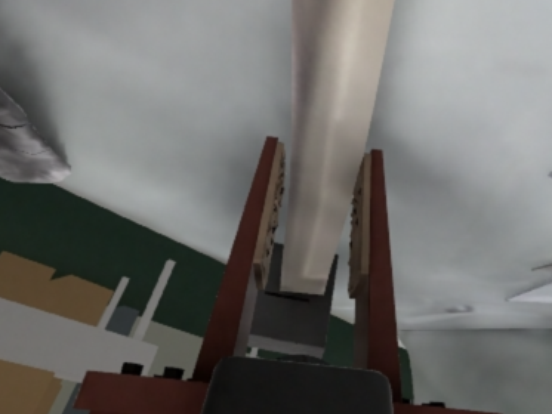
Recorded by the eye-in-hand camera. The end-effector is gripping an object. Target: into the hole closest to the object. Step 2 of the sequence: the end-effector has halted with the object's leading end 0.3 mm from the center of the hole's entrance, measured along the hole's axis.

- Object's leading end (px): (302, 292)
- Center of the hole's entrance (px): (286, 296)
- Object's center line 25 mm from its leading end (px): (304, 275)
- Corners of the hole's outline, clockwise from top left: (265, 291), (309, 299), (308, 302), (264, 294)
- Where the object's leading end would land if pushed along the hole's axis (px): (302, 292)
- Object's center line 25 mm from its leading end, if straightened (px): (303, 276)
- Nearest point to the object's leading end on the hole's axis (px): (286, 296)
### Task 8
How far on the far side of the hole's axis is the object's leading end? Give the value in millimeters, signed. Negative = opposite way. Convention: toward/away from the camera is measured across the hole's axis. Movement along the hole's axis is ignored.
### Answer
2.7
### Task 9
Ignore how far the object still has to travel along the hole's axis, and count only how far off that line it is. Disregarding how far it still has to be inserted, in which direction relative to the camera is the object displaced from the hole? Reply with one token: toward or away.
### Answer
away
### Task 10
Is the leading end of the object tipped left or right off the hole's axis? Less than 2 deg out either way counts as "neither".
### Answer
neither
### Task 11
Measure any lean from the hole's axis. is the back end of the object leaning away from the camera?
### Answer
yes
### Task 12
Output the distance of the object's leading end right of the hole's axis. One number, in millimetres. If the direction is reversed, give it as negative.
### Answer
8.5
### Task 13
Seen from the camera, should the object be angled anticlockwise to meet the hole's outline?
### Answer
No
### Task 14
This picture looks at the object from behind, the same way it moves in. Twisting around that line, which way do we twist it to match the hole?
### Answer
Clockwise.
